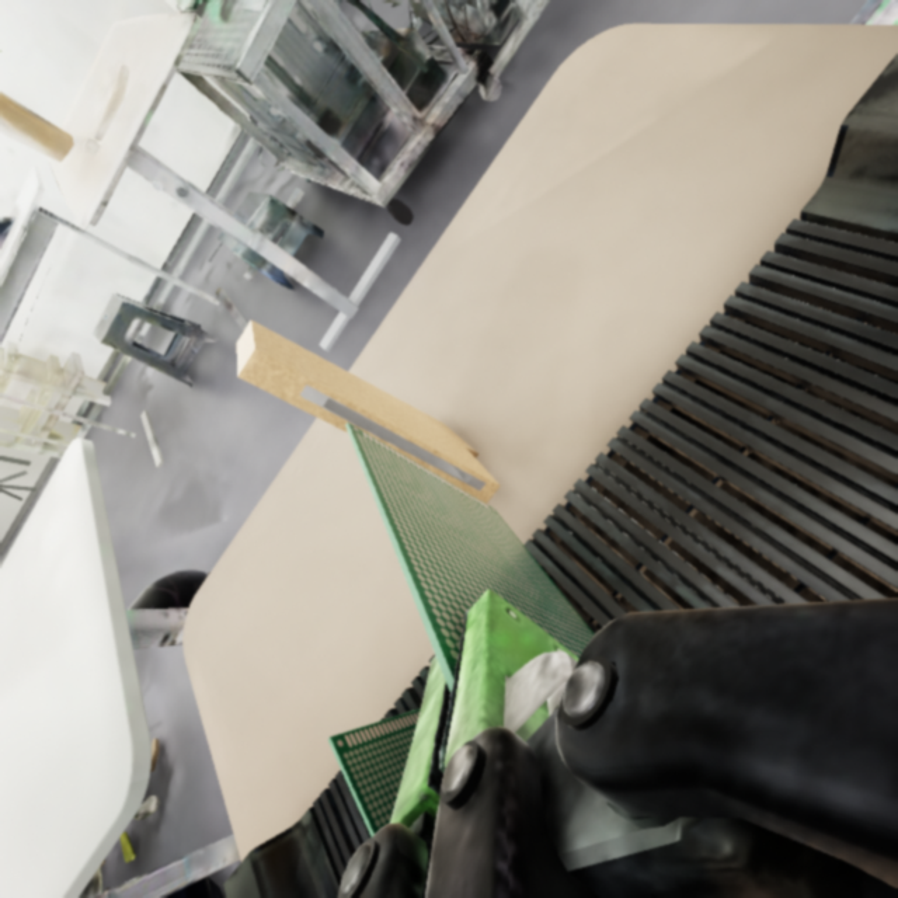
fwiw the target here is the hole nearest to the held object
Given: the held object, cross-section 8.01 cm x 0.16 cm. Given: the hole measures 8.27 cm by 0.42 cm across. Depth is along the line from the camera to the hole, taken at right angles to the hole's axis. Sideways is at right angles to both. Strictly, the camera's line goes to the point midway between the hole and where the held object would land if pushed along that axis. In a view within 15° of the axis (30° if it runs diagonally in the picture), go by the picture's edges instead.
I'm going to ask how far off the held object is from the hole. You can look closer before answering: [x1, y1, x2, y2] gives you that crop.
[240, 360, 610, 730]
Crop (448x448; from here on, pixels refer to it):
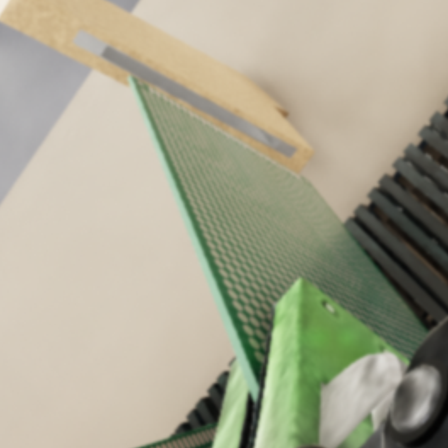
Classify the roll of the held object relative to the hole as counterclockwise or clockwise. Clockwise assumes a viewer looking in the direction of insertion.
clockwise
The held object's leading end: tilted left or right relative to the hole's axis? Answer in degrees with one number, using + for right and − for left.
1.0
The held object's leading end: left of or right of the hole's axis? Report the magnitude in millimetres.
right, 1.5 mm
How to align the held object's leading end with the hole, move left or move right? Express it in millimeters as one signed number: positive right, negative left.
-1.5
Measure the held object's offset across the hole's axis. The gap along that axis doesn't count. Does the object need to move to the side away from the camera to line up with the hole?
No
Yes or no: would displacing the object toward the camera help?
Yes
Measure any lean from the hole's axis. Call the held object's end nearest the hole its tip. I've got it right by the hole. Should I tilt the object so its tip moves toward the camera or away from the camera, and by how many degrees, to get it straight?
Tip toward the camera, 3.7°
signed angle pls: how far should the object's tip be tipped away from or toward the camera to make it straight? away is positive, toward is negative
-3.7°
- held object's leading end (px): (227,134)
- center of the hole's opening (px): (200,103)
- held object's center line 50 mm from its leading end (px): (285,223)
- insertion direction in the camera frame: [-0.38, -0.46, 0.80]
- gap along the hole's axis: 23.1 mm
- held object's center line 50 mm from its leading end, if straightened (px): (293,229)
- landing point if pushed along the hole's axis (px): (206,103)
